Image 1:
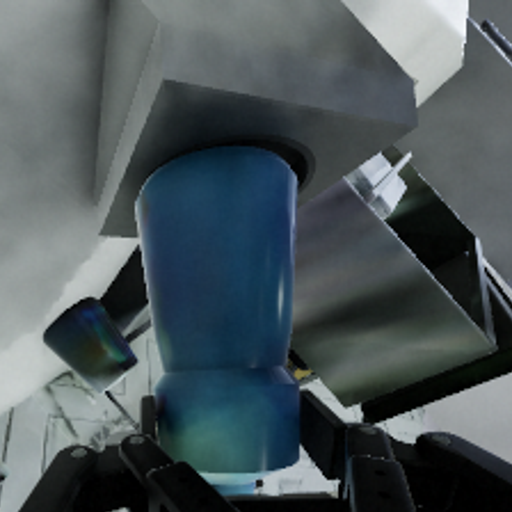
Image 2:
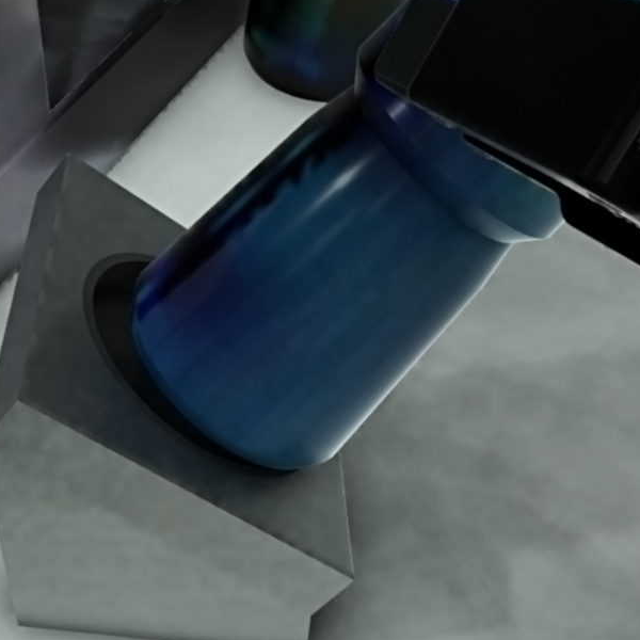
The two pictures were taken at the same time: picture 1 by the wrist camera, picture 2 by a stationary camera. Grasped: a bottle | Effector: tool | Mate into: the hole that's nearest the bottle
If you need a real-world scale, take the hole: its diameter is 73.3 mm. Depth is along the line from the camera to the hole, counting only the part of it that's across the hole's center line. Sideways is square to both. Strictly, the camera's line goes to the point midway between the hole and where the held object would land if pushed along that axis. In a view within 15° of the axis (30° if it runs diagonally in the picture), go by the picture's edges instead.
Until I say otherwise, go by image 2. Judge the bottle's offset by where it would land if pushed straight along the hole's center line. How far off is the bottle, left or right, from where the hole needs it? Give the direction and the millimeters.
7 mm right

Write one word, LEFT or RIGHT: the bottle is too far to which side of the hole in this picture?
RIGHT

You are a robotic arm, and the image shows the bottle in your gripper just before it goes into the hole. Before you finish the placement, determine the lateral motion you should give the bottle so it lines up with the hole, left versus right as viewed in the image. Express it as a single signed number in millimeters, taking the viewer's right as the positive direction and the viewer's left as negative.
-7 mm
